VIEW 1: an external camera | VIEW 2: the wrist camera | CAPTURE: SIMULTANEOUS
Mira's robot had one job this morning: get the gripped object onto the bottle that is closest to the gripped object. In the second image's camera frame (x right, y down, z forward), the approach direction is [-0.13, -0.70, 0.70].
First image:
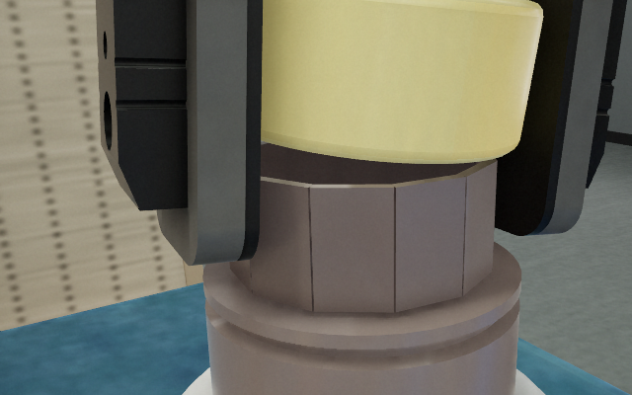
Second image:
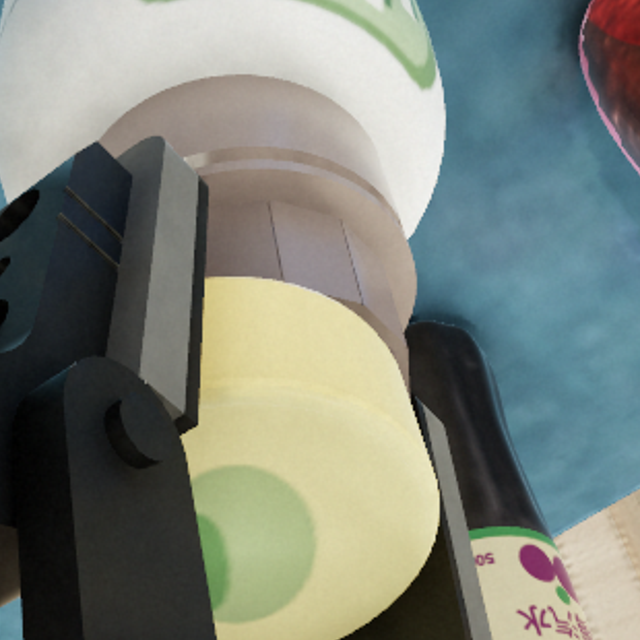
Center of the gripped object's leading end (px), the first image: [363, 127]
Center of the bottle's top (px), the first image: [358, 153]
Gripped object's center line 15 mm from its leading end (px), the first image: [377, 11]
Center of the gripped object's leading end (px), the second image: [222, 422]
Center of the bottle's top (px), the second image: [260, 400]
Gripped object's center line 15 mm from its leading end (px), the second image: [234, 526]
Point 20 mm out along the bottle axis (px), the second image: [283, 553]
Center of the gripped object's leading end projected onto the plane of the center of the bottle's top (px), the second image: [220, 404]
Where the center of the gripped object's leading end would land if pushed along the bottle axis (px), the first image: [363, 146]
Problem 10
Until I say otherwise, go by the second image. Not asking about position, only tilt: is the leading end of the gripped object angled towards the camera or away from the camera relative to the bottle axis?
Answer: Away
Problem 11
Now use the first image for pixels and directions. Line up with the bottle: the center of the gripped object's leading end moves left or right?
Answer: Left
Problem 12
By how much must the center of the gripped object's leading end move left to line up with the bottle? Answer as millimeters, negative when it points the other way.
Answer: 0.7
